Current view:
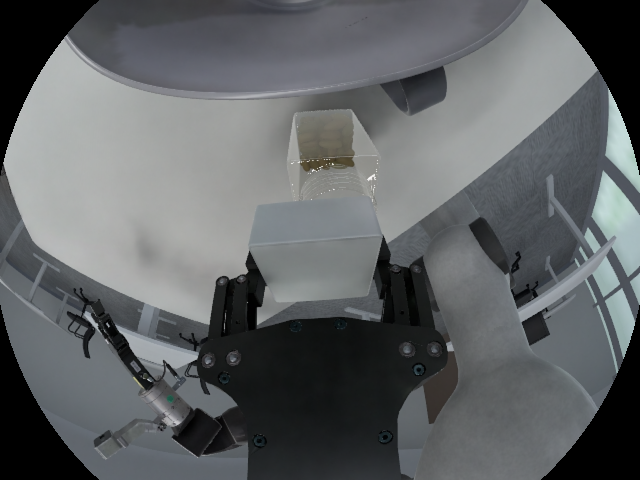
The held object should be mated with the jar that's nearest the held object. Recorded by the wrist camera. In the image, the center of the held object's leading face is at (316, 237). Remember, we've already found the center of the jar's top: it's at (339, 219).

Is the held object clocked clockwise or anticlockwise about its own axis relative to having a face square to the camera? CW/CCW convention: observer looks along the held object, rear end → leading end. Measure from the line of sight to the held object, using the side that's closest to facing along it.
anticlockwise
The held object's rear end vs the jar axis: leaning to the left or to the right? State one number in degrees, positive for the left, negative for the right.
0
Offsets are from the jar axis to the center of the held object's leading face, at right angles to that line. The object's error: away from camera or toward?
Away from the camera.
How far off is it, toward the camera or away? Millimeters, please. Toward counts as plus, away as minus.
-3.9 mm
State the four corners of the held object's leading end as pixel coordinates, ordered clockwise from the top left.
(255, 204), (371, 195), (362, 262), (278, 268)
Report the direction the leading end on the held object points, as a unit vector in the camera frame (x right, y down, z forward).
[-0.05, -0.76, 0.65]
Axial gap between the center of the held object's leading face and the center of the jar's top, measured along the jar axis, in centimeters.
0.91 cm
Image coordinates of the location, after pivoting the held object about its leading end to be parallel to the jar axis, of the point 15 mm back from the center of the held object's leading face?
(318, 259)
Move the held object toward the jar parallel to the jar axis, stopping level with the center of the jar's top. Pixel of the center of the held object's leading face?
(316, 226)
